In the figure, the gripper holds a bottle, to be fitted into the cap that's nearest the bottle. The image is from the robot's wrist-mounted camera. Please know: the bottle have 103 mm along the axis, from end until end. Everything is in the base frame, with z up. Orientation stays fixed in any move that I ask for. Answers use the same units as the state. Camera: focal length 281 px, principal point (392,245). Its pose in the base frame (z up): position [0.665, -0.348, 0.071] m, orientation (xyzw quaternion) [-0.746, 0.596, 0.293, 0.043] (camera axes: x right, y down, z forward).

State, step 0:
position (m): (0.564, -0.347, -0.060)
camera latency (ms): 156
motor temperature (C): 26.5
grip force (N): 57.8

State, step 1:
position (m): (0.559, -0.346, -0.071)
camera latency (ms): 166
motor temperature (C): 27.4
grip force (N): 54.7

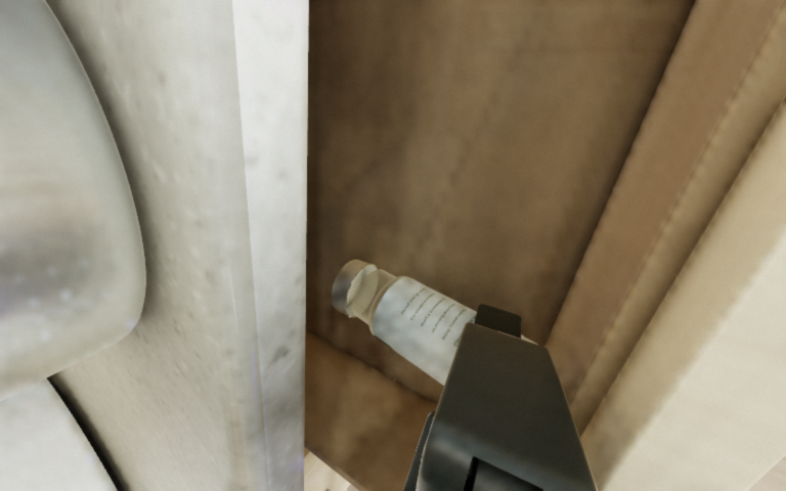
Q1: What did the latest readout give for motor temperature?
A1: 27.4 C
